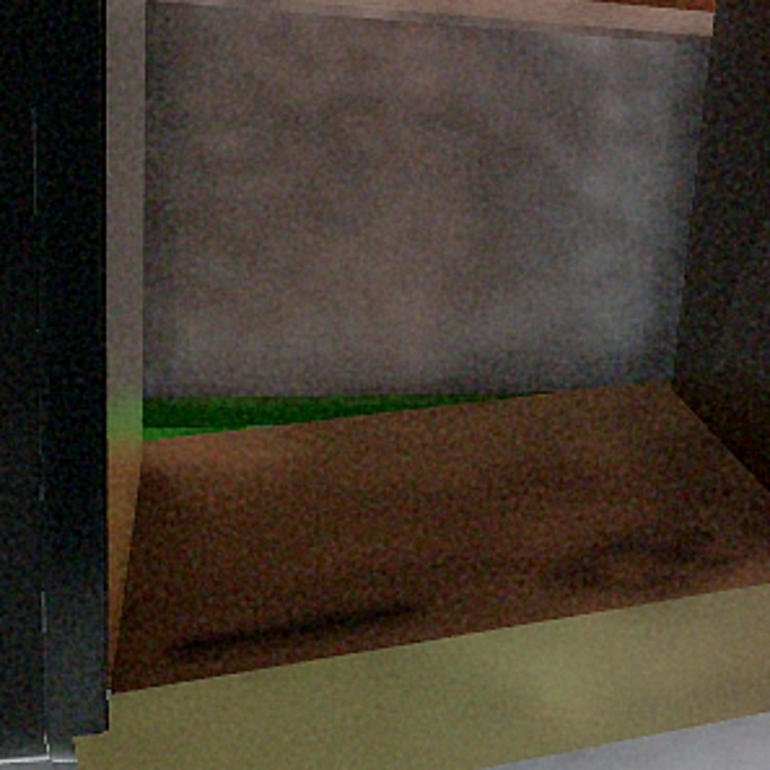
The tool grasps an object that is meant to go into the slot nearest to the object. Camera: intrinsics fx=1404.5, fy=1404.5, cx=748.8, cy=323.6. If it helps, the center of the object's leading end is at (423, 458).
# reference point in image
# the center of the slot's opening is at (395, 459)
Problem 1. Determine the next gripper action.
Roll the object 7° clockwise, as seen from its tail end. Shift the object 1.4 mm to the left and 1.0 mm further from the camera. Then push it straight in.
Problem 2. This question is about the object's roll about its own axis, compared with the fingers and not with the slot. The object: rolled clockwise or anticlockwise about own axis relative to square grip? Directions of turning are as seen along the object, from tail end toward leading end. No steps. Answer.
Anticlockwise
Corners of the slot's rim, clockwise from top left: (100, 409), (655, 399), (645, 502), (101, 526)
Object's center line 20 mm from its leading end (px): (487, 644)
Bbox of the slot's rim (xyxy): [100, 399, 655, 526]
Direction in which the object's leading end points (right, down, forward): [-0.33, -0.27, 0.90]
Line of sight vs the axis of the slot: 23°
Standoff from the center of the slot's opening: 3.8 mm
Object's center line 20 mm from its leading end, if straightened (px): (498, 645)
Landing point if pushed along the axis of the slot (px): (413, 433)
